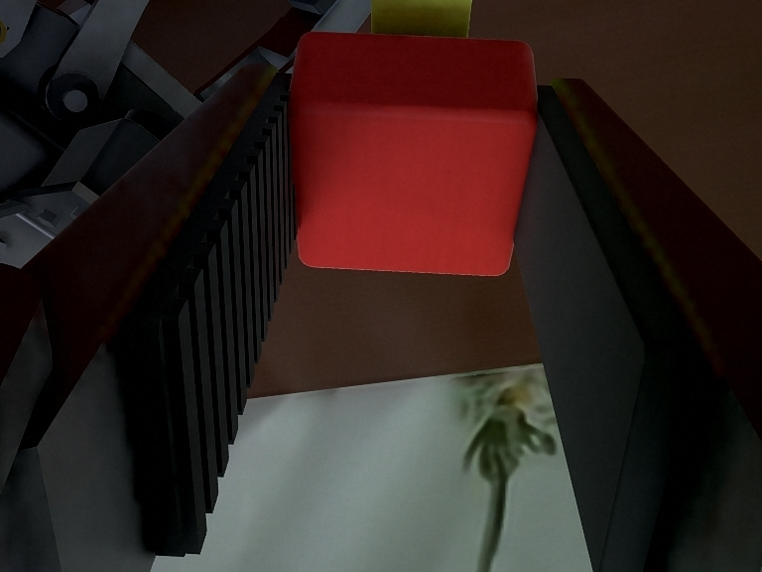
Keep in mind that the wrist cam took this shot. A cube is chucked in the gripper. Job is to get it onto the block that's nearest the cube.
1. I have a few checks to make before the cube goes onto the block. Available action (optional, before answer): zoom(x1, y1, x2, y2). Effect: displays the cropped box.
zoom(220, 0, 570, 350)
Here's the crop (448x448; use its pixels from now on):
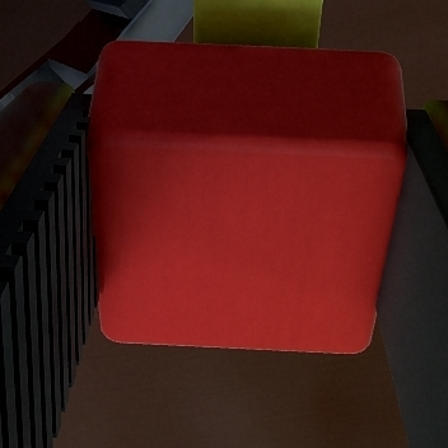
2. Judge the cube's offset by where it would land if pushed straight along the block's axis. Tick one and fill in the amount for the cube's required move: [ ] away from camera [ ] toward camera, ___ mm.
Toward camera, 2.5 mm
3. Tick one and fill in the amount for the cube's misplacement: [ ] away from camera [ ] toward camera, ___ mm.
Away from camera, 2.5 mm
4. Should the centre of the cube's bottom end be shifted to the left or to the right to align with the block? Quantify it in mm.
0.4 mm right
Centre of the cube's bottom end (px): (244,157)
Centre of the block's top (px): (252,100)
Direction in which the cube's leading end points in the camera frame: [0.05, -0.79, 0.62]
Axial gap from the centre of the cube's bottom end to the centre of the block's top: 6.7 mm
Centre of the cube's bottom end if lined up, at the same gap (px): (249,139)
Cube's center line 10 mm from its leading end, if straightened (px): (239,221)
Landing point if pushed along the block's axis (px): (247,118)
